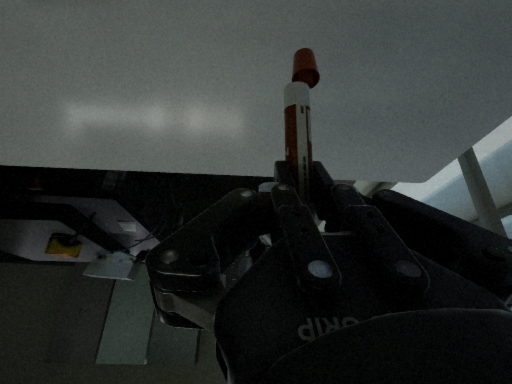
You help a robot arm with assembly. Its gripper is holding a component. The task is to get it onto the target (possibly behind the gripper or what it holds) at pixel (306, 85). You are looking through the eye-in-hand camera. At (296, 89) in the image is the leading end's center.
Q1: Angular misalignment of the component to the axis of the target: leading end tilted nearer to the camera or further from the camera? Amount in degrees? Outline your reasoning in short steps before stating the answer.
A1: If it were straight, the component would be seen about 43° from end-on
It's seen about 54° from end-on
Its rear end leans 54 - 43 = 11° further from the camera, so its leading end points nearer to the camera
Final answer: 11° nearer
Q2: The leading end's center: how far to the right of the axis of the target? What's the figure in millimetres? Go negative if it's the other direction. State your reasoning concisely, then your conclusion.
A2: Leading end at (296, 89), target at (306, 85)
Gap along the axis ≈ 2.4 mm
Pushed straight on, it lands at (296, 86)
Its miss has a component of 10.2 px to the left
Scale that way ≈ 1.5 px/mm
Offset = 10.2 / 1.5 = 6.8 mm
Final answer: -6.8
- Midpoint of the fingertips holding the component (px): (295, 175)
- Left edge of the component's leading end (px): (283, 91)
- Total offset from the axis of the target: 6.8 mm
